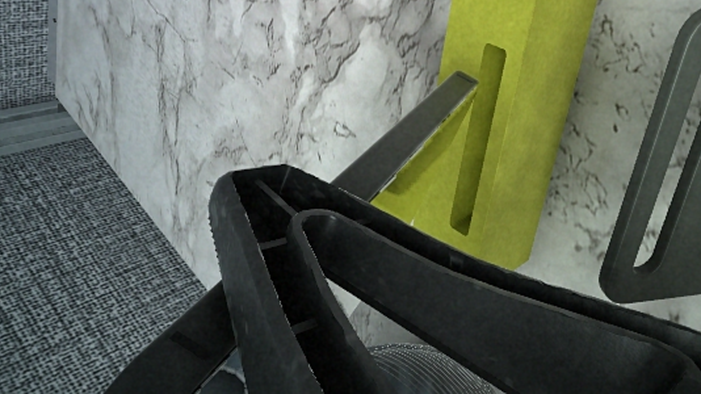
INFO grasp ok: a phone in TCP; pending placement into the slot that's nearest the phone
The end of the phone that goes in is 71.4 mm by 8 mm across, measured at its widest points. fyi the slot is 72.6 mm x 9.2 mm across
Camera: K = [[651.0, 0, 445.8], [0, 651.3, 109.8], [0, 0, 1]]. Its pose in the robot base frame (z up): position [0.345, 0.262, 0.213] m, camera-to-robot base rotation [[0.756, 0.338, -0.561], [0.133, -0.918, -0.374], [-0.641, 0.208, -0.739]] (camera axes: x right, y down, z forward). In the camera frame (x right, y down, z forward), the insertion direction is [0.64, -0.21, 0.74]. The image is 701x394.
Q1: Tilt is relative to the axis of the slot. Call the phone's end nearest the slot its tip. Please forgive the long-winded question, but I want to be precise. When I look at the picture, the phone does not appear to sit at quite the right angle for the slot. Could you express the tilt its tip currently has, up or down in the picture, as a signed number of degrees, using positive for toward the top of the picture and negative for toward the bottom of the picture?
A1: +13°
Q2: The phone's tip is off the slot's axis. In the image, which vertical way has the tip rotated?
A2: Up
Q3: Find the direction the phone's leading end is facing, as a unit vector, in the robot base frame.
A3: [-0.39, -0.03, -0.92]
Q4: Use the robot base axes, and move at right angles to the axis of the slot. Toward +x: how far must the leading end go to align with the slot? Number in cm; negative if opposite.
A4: 0.0
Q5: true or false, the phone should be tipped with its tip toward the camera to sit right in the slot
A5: true
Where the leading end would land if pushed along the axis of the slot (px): (475,142)
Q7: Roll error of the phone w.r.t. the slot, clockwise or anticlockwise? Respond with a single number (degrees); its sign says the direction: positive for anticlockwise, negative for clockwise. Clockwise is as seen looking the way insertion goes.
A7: -14
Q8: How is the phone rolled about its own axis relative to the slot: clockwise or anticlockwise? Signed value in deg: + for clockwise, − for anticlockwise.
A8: 14
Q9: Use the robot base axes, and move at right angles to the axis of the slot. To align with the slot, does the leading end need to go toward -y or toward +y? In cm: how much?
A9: 0.1 cm -y
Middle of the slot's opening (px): (475,144)
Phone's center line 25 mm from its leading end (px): (402,193)
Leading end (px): (429,160)
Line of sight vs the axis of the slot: 41°
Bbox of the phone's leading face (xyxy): [385, 77, 479, 235]
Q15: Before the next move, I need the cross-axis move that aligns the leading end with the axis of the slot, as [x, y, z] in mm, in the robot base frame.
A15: [0.4, -0.7, 0.0]
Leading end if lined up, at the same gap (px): (430,163)
